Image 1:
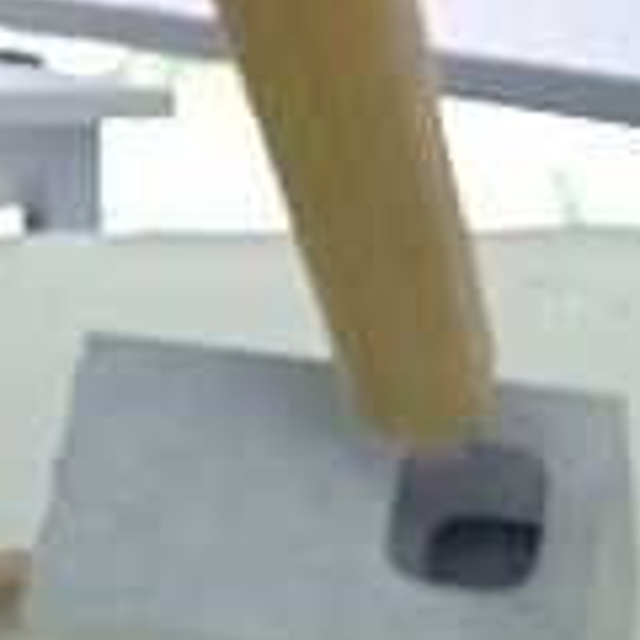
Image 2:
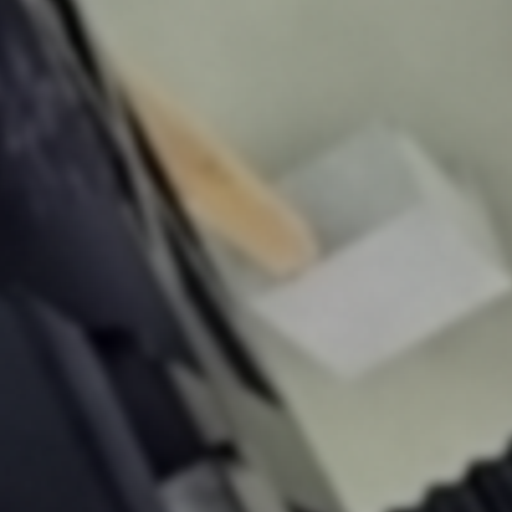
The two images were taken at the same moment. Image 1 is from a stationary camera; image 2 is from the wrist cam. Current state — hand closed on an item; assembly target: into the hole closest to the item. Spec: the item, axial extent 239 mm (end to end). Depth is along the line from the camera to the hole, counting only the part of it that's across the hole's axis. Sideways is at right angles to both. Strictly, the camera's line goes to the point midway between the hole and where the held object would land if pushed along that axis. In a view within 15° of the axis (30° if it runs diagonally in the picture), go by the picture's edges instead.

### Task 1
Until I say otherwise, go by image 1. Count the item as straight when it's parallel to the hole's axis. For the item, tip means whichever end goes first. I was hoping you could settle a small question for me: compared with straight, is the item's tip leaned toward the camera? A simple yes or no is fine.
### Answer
Yes
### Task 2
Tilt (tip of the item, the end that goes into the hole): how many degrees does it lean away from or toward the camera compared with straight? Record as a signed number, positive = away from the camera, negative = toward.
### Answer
-12°
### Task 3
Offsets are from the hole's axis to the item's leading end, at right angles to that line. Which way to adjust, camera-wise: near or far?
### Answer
Near.
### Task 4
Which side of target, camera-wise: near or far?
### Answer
Far.
